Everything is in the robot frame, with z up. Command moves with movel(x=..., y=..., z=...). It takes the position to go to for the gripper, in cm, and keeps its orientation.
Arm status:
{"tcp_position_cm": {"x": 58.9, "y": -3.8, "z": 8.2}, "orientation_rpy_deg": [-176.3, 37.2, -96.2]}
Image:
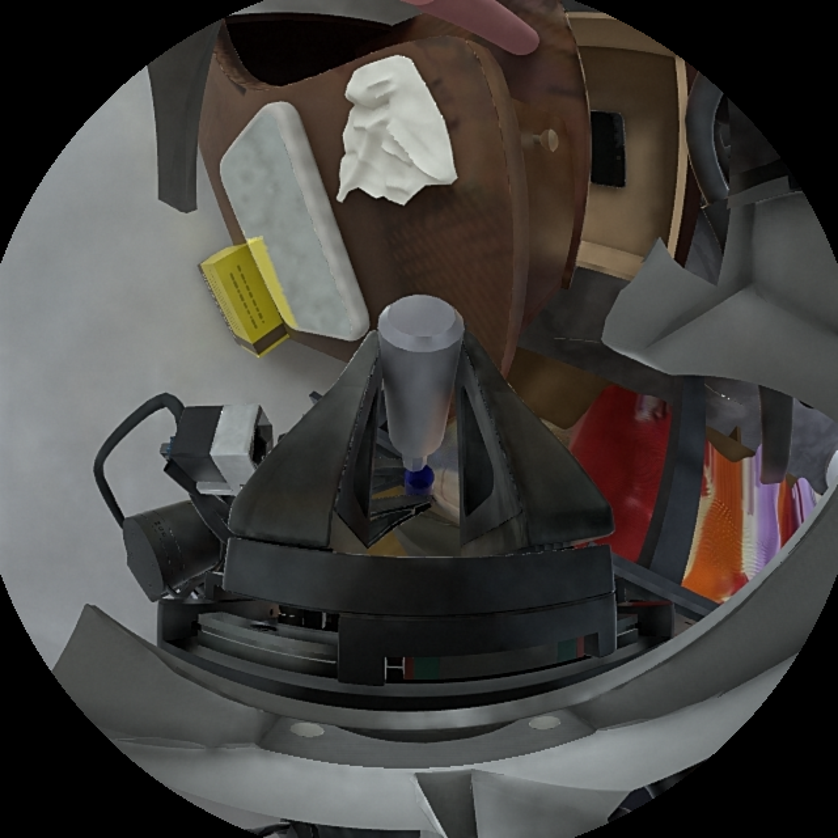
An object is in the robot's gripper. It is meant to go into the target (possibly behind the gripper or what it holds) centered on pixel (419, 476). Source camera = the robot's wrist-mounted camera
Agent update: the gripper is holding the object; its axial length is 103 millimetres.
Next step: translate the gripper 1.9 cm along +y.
movel(x=58.9, y=-1.9, z=8.2)
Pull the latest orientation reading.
[-176.3, 37.2, -96.2]
